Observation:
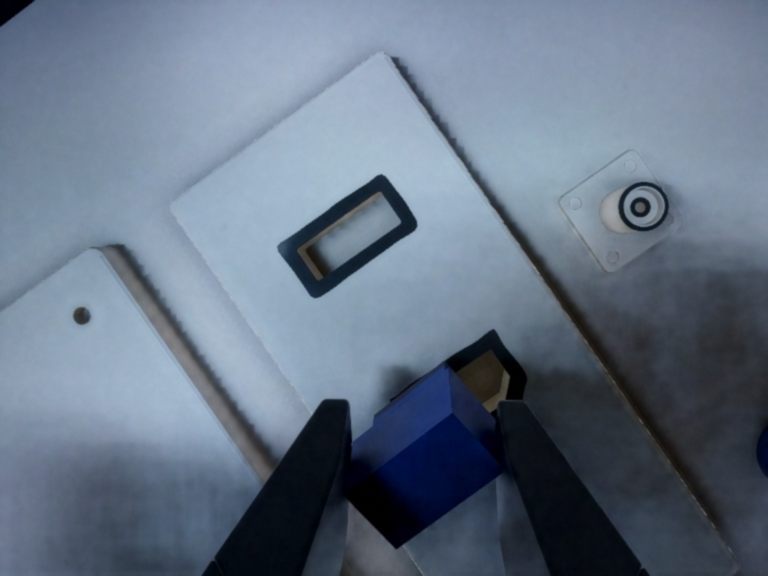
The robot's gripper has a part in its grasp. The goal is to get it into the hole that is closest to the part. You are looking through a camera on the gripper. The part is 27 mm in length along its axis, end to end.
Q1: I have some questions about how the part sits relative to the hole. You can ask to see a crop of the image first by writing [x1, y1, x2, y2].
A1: [250, 296, 530, 576]
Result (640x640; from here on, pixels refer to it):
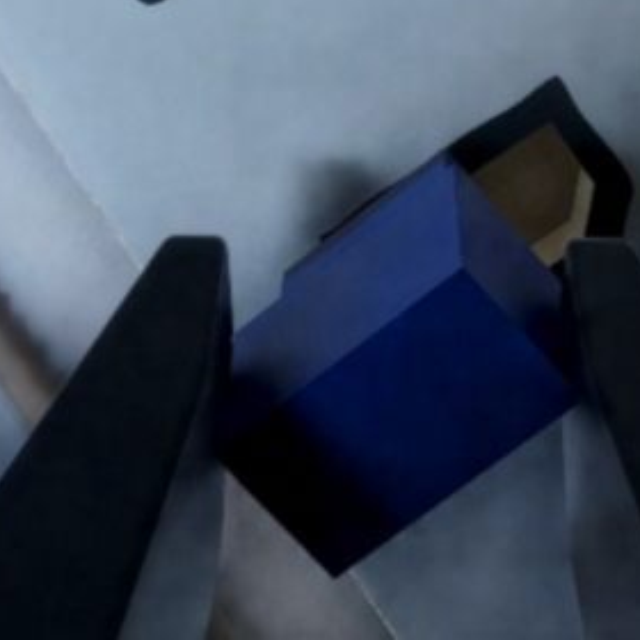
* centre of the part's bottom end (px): [395, 246]
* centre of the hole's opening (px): [490, 234]
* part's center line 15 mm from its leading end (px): [395, 338]
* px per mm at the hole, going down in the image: 12.2
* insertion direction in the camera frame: [0.06, -0.05, 1.00]
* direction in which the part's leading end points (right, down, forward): [0.05, -0.28, 0.96]
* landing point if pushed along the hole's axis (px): [395, 235]
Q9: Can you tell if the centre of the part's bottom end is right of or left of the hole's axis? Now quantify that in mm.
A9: 7.7 mm left
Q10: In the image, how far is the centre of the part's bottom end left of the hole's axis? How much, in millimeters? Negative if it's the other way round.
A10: 7.7
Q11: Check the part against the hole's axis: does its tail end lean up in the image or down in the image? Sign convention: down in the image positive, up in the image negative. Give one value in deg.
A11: 14
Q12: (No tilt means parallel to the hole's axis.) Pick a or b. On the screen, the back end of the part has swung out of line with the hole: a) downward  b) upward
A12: a
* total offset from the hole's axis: 7.7 mm
